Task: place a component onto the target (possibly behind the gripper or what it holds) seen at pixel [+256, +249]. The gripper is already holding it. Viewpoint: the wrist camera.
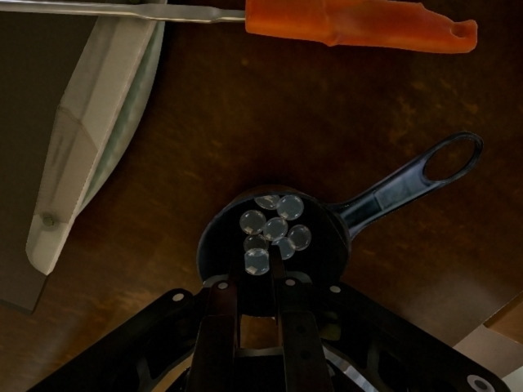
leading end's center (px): (257, 258)
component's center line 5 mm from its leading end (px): (257, 263)
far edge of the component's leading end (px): (257, 269)
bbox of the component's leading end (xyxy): [243, 246, 270, 269]
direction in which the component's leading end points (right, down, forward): [-0.03, -0.36, 0.93]
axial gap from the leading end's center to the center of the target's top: 17 mm
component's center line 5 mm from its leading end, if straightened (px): (257, 263)
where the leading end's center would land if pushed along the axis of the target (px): (256, 243)
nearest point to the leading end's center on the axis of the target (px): (257, 264)
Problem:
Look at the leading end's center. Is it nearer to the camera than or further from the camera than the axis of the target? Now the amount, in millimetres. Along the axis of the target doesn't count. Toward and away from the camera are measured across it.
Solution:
nearer, 5 mm
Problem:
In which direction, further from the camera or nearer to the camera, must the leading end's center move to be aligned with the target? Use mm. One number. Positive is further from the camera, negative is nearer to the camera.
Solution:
5
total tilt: 1 deg
